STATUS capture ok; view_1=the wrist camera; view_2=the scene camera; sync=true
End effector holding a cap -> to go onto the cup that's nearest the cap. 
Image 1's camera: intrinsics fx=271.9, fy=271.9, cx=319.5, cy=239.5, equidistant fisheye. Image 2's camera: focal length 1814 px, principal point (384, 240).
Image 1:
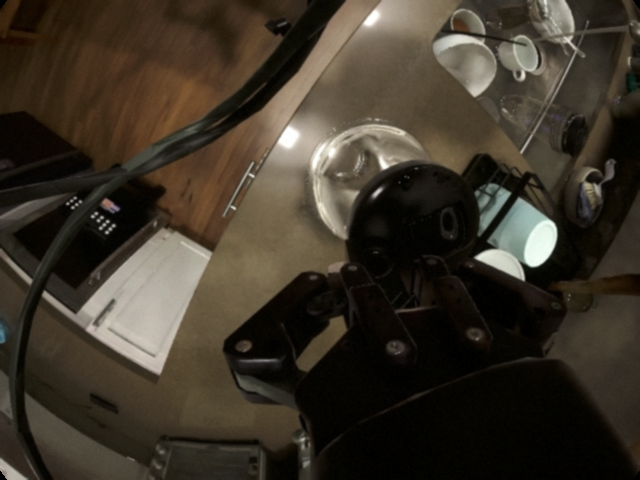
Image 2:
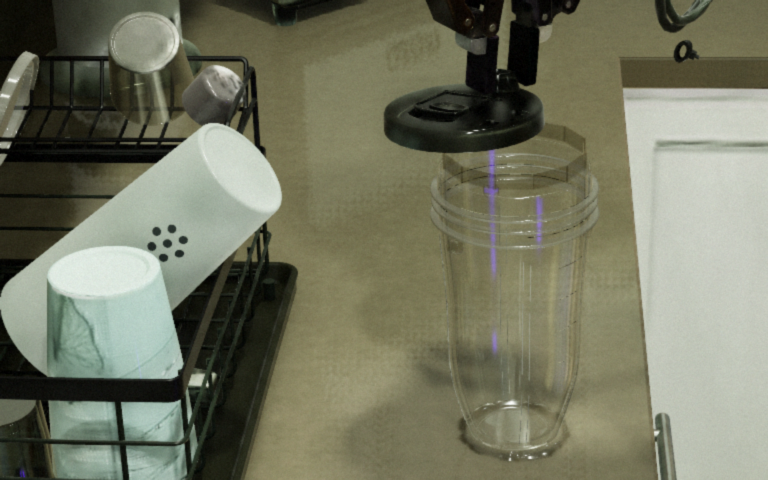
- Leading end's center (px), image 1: (413, 227)
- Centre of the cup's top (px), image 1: (382, 193)
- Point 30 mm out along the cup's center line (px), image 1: (396, 206)
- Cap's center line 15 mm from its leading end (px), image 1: (421, 237)
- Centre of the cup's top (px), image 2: (514, 145)
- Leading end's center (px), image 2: (464, 126)
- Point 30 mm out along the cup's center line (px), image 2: (514, 99)
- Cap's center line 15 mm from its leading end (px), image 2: (463, 103)
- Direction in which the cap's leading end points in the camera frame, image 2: [0.06, 0.93, 0.37]
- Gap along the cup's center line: 9.9 mm
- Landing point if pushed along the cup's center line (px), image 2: (464, 141)
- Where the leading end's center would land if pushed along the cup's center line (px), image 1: (408, 222)
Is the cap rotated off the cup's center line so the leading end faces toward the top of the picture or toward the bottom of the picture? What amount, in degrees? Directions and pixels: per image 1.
Up, 4°
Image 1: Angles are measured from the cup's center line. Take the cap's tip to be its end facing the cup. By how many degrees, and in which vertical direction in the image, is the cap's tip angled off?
4° up
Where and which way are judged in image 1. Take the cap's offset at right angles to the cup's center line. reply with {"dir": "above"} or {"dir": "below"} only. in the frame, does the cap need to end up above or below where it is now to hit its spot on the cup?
{"dir": "above"}
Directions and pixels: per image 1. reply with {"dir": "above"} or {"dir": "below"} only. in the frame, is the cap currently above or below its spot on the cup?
{"dir": "below"}
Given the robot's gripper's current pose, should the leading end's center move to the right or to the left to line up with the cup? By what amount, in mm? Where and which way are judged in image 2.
Right, 30.3 mm
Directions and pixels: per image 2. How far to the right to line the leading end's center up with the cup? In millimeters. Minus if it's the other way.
30.3
